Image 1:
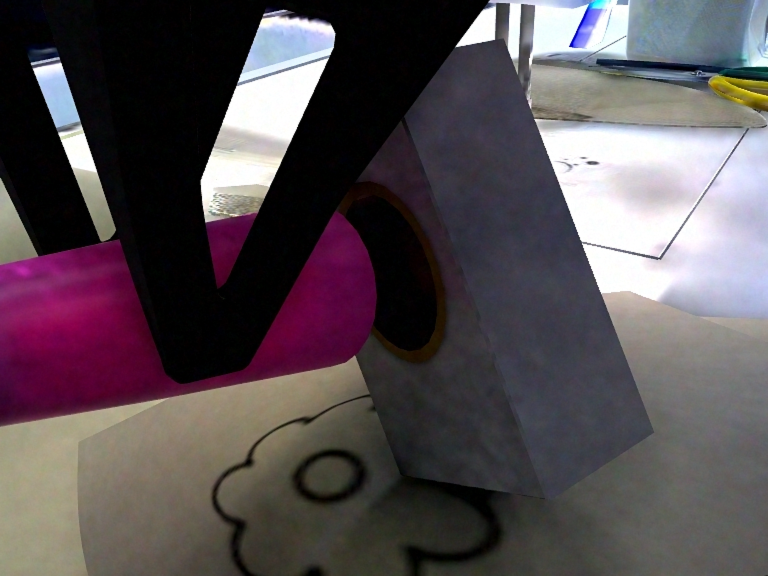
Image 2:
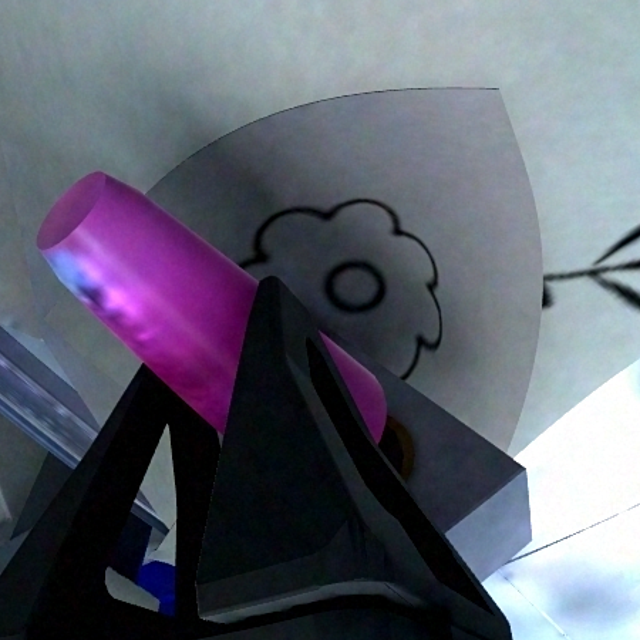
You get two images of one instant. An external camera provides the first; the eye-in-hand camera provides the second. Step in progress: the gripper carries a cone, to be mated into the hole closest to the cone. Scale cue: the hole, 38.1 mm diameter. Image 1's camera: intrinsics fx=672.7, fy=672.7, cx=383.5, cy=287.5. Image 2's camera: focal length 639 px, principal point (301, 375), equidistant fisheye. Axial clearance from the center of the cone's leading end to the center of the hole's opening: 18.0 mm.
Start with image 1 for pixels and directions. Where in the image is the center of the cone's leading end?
(314, 285)

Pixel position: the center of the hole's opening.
(386, 274)

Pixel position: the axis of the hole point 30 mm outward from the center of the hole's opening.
(270, 317)

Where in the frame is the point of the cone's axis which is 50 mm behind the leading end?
(94, 328)

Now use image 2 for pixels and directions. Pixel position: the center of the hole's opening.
(335, 465)

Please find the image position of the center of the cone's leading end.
(320, 425)

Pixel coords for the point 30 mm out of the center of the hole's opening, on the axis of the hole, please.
(301, 384)

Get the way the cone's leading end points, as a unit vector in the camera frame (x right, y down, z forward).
[0.52, 0.48, 0.70]

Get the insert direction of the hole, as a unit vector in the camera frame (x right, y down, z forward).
[0.31, 0.75, 0.59]

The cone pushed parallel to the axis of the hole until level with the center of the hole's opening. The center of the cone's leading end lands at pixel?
(340, 471)

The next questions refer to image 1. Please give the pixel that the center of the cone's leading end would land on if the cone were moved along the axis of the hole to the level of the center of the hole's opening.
(381, 261)

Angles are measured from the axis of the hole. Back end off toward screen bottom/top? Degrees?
Toward screen top, 6°

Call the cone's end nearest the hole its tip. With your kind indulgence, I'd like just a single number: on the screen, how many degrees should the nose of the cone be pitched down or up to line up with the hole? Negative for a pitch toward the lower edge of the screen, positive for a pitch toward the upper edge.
+6°

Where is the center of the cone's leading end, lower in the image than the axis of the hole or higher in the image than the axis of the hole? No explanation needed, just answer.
higher

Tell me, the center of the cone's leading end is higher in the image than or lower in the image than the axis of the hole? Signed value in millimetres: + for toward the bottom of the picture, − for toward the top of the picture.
-3.1

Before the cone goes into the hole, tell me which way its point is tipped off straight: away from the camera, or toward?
Away

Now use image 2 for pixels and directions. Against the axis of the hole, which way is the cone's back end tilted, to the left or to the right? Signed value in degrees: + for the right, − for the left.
-17
